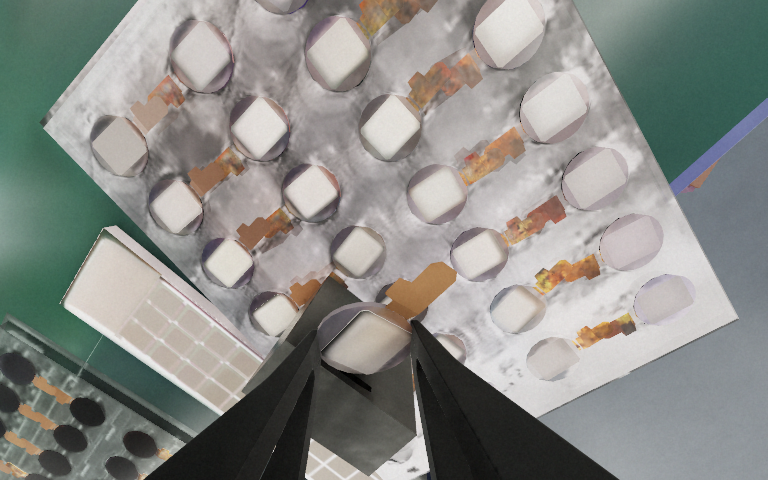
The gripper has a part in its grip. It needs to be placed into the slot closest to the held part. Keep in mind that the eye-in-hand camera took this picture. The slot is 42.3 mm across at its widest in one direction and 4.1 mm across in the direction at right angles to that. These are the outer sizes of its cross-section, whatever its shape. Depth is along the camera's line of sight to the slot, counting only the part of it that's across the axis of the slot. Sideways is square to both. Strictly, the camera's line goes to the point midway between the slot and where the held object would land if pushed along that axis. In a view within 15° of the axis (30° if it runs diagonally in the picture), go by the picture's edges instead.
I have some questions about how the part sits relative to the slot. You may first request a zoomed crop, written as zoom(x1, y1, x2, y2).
zoom(180, 160, 500, 480)
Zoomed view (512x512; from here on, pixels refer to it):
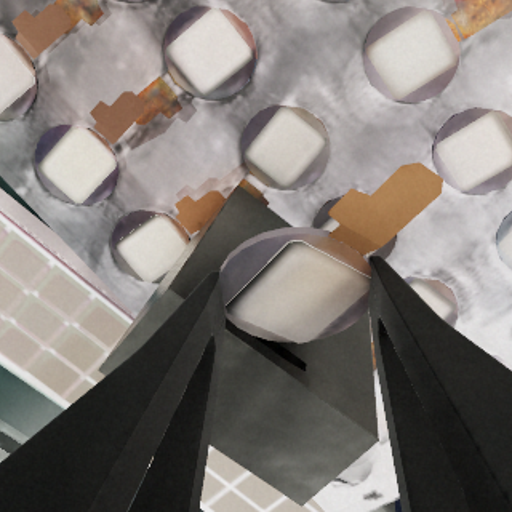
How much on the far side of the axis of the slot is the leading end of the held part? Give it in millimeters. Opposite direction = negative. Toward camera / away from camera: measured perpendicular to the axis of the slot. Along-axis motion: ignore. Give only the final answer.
-11.8
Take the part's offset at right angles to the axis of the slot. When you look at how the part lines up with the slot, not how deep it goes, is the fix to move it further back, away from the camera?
Yes
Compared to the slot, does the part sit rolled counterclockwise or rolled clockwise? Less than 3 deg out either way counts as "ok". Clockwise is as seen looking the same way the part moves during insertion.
Counterclockwise
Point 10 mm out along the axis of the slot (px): (273, 311)
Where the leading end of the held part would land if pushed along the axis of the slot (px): (235, 352)
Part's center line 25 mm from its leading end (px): (306, 282)
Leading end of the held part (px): (254, 332)
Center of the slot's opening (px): (254, 331)
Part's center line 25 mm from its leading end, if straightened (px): (310, 273)
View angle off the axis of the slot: 52 deg
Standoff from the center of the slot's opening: 9.2 mm
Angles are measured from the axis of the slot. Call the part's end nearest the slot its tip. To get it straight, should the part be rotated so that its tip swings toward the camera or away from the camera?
Toward the camera
